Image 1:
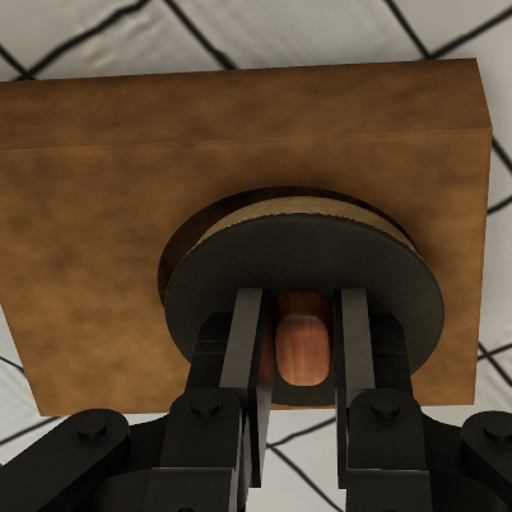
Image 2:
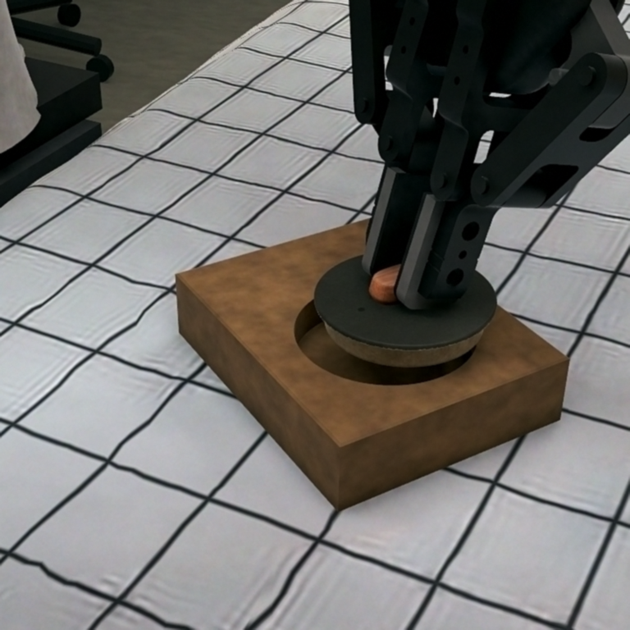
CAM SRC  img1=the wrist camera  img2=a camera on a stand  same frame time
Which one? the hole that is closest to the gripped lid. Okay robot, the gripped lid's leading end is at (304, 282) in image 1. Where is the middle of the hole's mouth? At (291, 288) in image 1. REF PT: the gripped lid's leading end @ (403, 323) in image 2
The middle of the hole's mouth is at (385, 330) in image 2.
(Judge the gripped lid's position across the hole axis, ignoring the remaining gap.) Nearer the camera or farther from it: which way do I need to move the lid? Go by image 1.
Farther from it.

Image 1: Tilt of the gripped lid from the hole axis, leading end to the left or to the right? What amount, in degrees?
1.1° right

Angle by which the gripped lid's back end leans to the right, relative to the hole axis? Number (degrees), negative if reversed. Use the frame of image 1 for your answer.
-1.1

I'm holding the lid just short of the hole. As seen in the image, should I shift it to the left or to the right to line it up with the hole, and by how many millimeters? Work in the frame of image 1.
To the left, 3.0 mm

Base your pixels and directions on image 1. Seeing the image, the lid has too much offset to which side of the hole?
The right
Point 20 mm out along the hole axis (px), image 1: (290, 356)
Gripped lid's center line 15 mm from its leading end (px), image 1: (303, 334)
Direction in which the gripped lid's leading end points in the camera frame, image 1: [0.05, -0.62, 0.78]
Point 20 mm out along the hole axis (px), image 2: (388, 279)
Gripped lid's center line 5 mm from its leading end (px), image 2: (404, 310)
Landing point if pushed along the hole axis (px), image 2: (403, 330)
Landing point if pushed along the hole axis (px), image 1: (304, 272)
